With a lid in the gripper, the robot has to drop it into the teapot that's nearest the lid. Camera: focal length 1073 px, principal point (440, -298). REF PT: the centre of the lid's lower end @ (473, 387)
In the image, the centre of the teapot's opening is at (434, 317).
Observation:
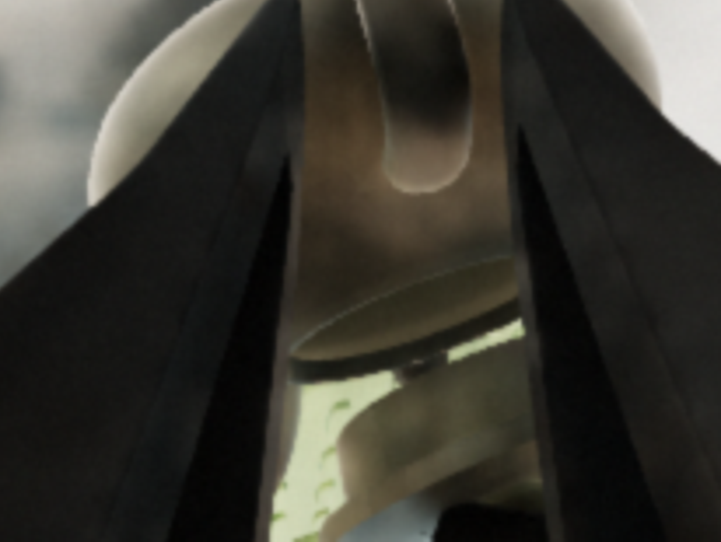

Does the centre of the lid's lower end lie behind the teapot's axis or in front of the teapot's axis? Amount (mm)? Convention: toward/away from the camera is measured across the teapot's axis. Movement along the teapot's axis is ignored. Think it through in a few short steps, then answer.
Leading end at (473, 387), teapot at (434, 317)
Gap along the axis ≈ 9.3 mm
Pushed straight in, it lands at (450, 308)
Its miss has a component of 2.7 px toward the viewer
Scale that way ≈ 1.89 px/mm
Offset = 2.7 / 1.89 = 1.4 mm
Answer: in front, 1.4 mm

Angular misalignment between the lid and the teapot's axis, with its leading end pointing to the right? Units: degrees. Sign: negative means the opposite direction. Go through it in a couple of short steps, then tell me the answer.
Leading end at (473, 387)
10 mm back along its center line: (501, 479)
If it were straight, that would be at (500, 480)
The difference has a component of 1.1 px to the right
At about 8.49 px/mm, that's 1.1 / 8.49 = 0.1 mm
Its rear end leans asin(0.1 / 10) = 1° that way, so its leading end points to the left
Answer: -1

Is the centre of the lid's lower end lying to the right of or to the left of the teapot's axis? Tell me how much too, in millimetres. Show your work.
Leading end at (473, 387), teapot at (434, 317)
Gap along the axis ≈ 9.3 mm
Pushed straight in, it lands at (450, 308)
Its miss has a component of 17.7 px to the right
Scale that way ≈ 7.7 px/mm
Offset = 17.7 / 7.7 = 2.3 mm
Answer: right, 2.3 mm

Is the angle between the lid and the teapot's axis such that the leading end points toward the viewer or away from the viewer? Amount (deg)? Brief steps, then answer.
If it were straight, the lid would be seen about 81° from end-on
It's seen about 79° from end-on
Its rear end leans 81 - 79 = 2° toward the viewer, so its leading end points away from the viewer
Answer: away, 2°

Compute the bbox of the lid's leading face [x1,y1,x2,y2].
[333, 322, 606, 449]

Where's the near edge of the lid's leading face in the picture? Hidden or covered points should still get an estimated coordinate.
(464, 354)

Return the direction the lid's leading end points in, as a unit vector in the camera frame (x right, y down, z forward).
[-0.32, -0.68, 0.66]

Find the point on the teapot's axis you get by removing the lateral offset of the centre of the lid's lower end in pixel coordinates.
(456, 396)
